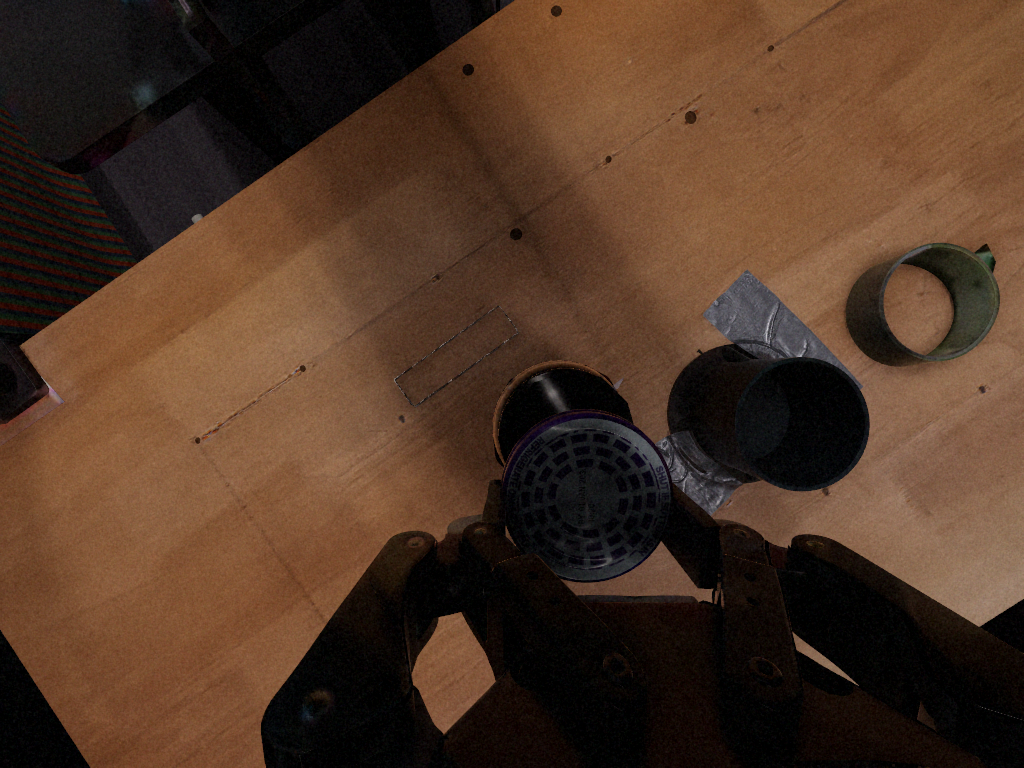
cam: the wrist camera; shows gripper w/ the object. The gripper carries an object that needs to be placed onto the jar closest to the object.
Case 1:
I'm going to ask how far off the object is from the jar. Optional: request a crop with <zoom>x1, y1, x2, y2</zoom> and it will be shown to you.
<zoom>360, 250, 790, 680</zoom>
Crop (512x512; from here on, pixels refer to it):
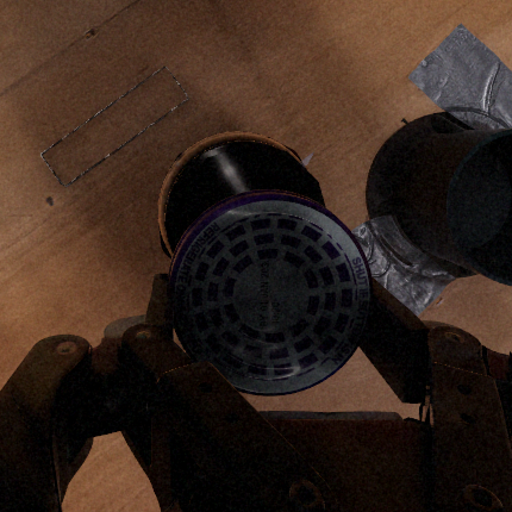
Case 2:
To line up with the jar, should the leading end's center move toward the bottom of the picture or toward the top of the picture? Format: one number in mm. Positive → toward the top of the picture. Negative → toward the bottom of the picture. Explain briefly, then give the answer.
Leading end at [266, 287], jar at [246, 223]
Gap along the axis ≈ 13.3 mm
Pushed straight on, it lands at [260, 277]
Its miss has a component of 53.6 px toward the bottom of the picture
Scale that way ≈ 2.73 px/mm
Offset = 53.6 / 2.73 = 19.6 mm
Final answer: 19.6
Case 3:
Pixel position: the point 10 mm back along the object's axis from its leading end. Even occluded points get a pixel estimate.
[272, 298]
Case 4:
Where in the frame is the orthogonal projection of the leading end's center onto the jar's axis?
[251, 229]
